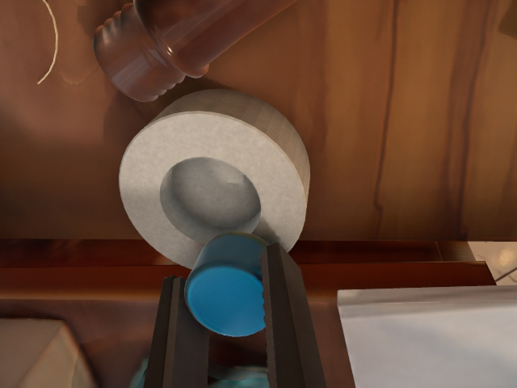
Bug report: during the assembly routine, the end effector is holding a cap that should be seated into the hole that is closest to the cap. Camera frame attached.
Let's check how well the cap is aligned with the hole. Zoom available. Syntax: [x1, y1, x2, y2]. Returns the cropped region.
[100, 60, 400, 360]
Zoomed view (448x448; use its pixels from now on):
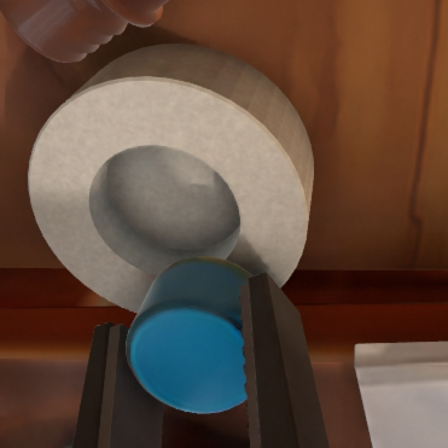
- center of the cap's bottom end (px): (209, 309)
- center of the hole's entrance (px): (163, 215)
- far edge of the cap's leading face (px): (189, 353)
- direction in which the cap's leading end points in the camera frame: [0.15, -0.42, 0.90]
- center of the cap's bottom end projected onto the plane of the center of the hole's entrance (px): (211, 302)
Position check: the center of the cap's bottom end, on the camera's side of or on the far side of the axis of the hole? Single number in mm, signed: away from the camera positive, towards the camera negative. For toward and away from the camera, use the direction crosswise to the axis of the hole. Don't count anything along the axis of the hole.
20
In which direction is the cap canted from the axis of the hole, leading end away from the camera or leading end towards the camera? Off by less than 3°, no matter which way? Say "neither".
away
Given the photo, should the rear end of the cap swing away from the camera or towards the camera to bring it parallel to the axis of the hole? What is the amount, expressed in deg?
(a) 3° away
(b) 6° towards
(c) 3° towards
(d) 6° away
d
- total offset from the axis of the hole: 28 mm
